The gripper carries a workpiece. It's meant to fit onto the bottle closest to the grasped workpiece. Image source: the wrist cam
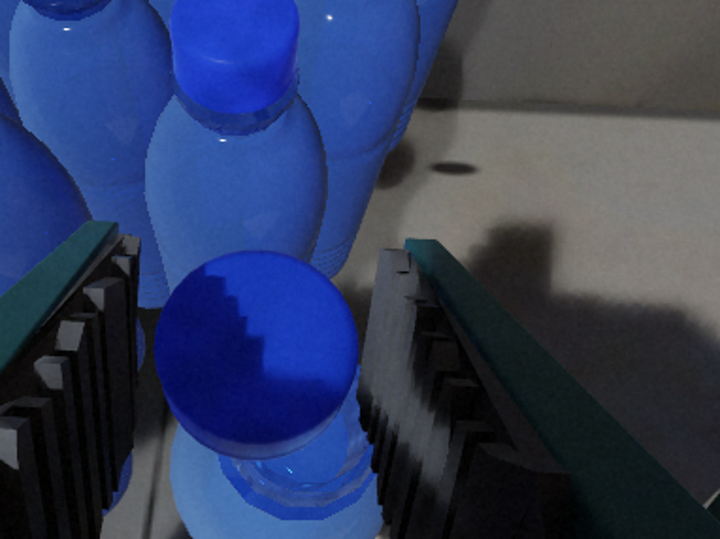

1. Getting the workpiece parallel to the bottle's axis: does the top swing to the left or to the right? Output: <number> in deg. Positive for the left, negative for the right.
-0.3

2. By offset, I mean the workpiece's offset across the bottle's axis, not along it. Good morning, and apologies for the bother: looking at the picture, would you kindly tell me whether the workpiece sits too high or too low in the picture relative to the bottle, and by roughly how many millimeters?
Too high, by 6.8 mm
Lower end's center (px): (254, 367)
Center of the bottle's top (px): (308, 414)
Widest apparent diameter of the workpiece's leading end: 186 px
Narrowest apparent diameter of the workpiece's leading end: 177 px
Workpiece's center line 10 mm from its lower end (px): (255, 346)
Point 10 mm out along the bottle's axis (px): (316, 399)
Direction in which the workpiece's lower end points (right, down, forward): [0.01, 0.35, 0.94]

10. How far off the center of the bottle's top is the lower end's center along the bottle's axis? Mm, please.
Unclear from nearly end-on: roughly 0 to 8 mm. A look from the side would help.
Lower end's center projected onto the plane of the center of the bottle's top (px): (253, 373)
